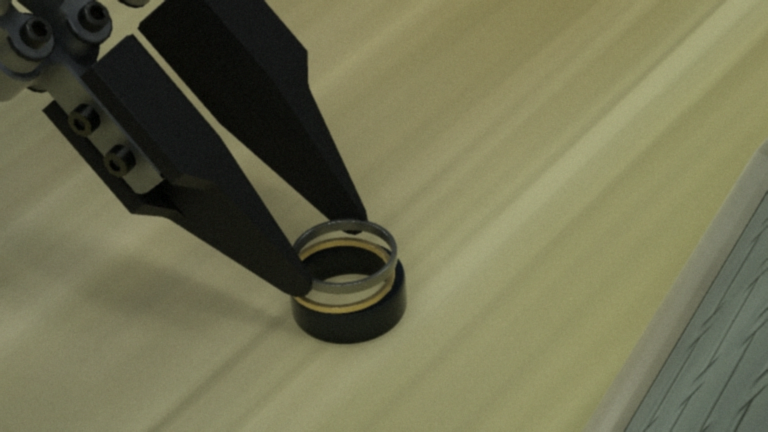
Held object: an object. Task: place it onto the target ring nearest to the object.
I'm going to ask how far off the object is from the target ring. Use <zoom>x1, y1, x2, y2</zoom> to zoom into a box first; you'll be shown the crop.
<zoom>200, 140, 440, 380</zoom>
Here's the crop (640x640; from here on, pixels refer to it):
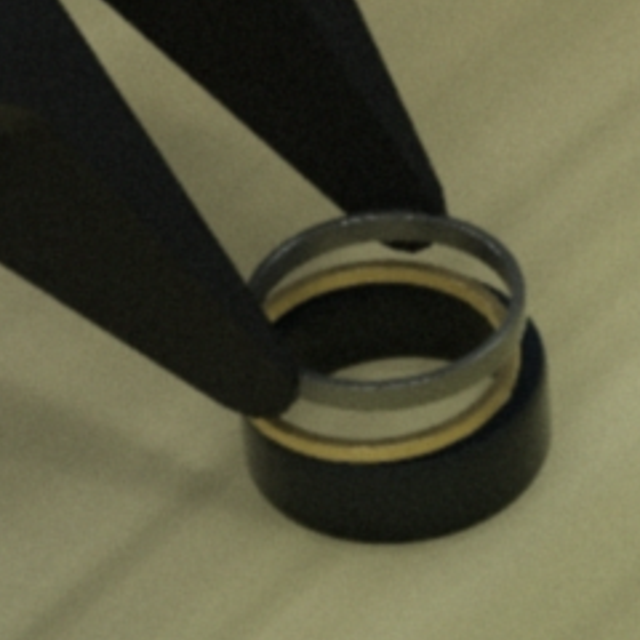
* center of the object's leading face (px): [385, 321]
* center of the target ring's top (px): [374, 349]
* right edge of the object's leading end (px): [527, 307]
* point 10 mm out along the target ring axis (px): [363, 244]
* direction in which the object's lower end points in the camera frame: [0.07, 0.79, 0.61]
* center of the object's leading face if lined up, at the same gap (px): [371, 320]
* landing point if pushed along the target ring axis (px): [388, 350]
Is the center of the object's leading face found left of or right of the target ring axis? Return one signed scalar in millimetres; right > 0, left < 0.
1.0
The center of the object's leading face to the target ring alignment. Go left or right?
left
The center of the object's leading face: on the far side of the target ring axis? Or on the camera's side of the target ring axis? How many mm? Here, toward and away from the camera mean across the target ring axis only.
camera's side, 0.3 mm
